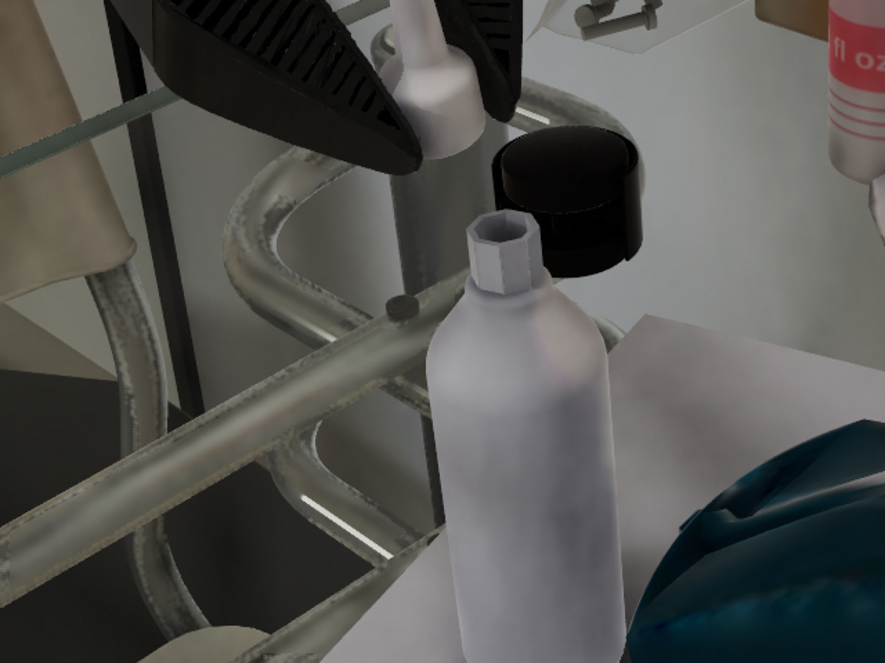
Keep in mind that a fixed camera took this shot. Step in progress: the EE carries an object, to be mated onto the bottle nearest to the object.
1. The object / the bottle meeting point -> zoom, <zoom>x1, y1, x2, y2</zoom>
<zoom>250, 0, 630, 380</zoom>
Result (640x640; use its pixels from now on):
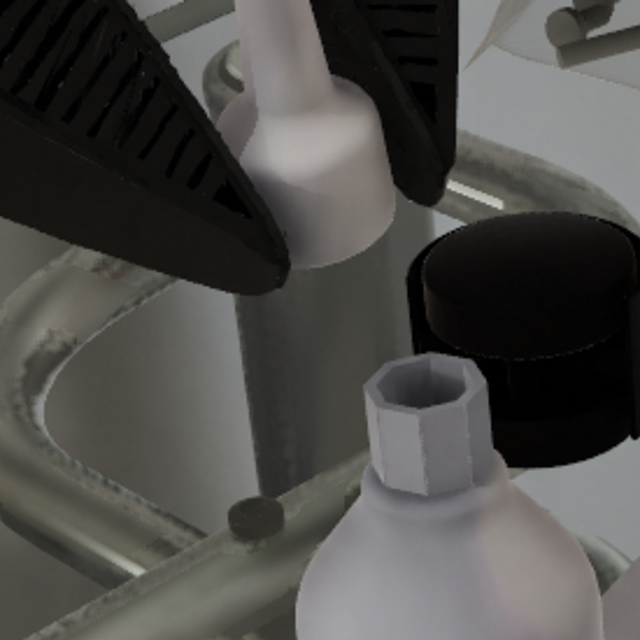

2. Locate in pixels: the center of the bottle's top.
(424, 383)

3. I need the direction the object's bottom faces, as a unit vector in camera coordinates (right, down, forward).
[0.15, 0.72, 0.68]

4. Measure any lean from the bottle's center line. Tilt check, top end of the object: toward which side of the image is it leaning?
Left

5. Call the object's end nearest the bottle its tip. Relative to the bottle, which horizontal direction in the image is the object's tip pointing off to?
Right

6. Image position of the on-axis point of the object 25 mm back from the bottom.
(278, 39)

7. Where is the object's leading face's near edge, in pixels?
(319, 272)

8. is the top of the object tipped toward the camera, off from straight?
yes

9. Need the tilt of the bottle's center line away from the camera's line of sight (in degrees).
59.8°

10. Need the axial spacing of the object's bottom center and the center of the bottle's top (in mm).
24.8 mm

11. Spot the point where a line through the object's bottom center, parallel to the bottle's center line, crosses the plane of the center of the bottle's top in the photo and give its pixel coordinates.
(336, 405)

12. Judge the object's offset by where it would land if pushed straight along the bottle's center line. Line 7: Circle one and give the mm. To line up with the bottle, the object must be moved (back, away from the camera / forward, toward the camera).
Back, away from the camera, 2.9 mm

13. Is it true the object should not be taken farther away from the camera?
No

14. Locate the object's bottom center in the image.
(313, 220)

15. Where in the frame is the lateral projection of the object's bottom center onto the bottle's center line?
(405, 198)

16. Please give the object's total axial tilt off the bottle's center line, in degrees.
10.3°
